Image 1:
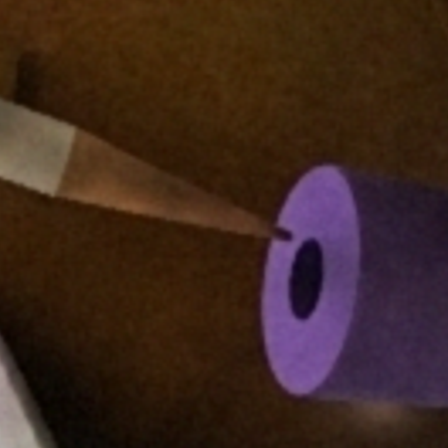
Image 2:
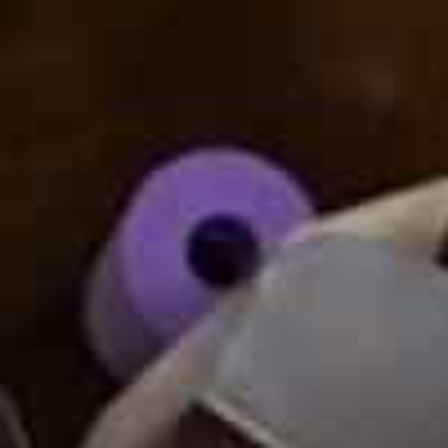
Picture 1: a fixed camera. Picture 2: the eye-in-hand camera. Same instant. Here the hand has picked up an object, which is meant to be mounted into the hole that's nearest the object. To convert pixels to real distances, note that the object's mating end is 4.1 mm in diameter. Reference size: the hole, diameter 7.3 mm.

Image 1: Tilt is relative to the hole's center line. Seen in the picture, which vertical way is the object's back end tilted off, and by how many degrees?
Up, 7°
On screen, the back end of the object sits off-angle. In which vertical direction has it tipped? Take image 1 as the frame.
Up
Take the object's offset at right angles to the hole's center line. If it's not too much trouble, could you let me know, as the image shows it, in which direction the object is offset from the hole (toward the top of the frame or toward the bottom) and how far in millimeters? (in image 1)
Toward the top of the frame, 3.4 mm
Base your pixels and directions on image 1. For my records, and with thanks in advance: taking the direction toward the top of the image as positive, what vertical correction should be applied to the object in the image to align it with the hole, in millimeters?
-3.4 mm
